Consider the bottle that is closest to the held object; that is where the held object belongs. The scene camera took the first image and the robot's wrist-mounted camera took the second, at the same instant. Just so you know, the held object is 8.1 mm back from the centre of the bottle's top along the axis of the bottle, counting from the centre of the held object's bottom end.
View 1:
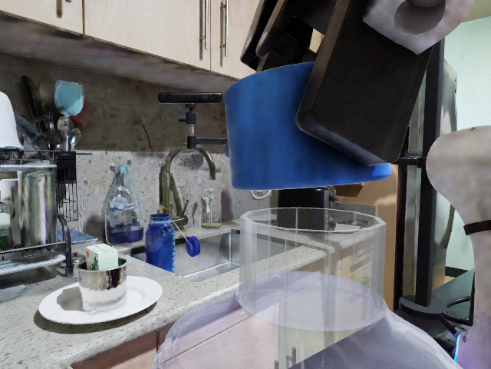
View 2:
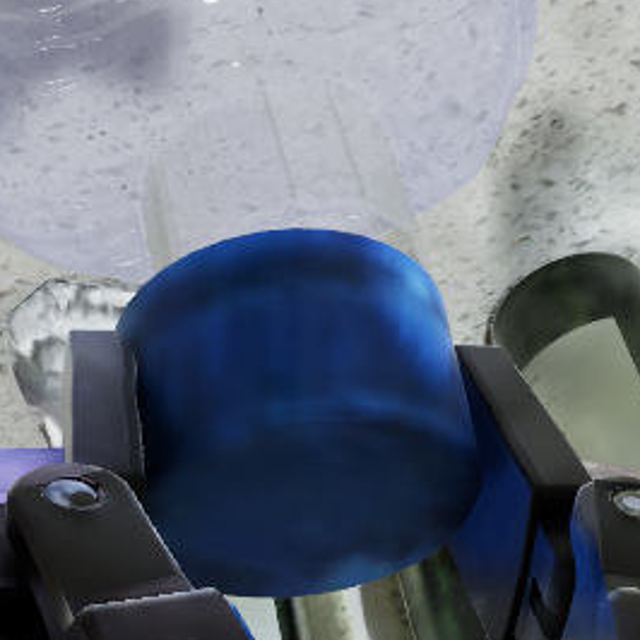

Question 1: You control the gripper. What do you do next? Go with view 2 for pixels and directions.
Swing the held object's tail end 5° to the right and 3° nearer to the camera, pivoting on its leading end. Shift the held object 0.0037 m to the right and 0.0039 m further from the camera. Then slide it straight on.
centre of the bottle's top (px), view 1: (309, 217)
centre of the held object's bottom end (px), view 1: (308, 184)
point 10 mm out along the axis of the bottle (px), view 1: (310, 178)
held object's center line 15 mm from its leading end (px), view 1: (304, 129)
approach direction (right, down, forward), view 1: [-0.01, 1.00, 0.07]
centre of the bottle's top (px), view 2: (299, 298)
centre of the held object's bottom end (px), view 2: (278, 333)
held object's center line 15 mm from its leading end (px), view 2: (292, 435)
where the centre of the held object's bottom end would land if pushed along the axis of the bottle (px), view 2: (266, 286)
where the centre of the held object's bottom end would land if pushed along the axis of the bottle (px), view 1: (308, 213)
